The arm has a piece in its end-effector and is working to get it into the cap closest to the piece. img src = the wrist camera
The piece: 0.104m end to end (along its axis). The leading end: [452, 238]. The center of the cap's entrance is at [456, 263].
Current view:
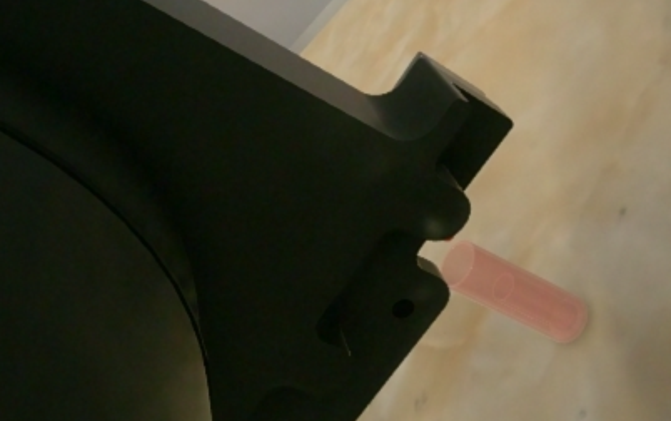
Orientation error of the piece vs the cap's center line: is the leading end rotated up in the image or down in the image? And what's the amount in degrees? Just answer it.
0°
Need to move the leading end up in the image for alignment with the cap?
no
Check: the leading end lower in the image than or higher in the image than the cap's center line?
higher
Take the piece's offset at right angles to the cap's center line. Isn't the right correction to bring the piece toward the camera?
Yes
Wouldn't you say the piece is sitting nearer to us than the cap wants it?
No
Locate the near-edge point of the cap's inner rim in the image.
[468, 270]
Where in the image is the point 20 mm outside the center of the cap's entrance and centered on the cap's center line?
[392, 232]
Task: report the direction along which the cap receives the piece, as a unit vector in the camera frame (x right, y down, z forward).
[0.78, 0.40, 0.49]
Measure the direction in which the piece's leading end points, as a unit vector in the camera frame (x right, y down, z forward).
[0.78, 0.39, 0.49]
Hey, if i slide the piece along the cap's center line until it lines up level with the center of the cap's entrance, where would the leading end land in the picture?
[463, 243]
